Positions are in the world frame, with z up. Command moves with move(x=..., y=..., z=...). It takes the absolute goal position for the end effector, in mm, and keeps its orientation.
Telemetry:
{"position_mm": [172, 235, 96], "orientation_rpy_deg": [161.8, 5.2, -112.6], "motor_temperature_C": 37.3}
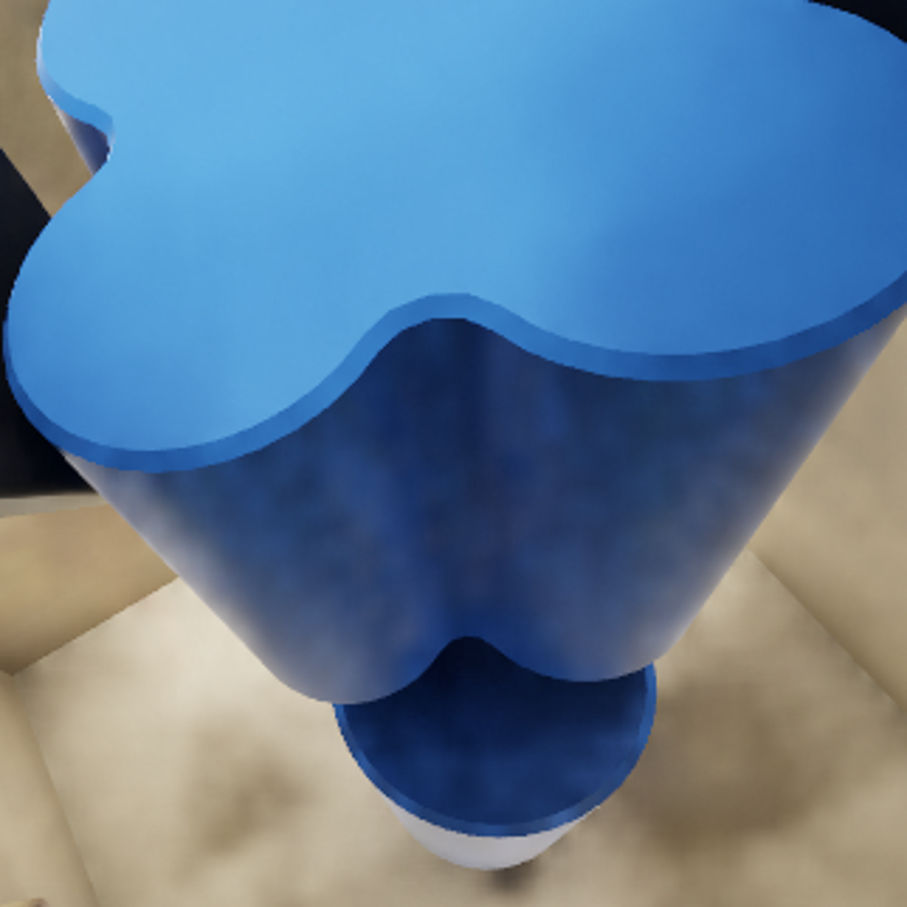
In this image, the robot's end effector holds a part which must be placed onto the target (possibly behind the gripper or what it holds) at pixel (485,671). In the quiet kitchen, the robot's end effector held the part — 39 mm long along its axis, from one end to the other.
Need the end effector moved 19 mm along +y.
move(x=172, y=254, z=96)
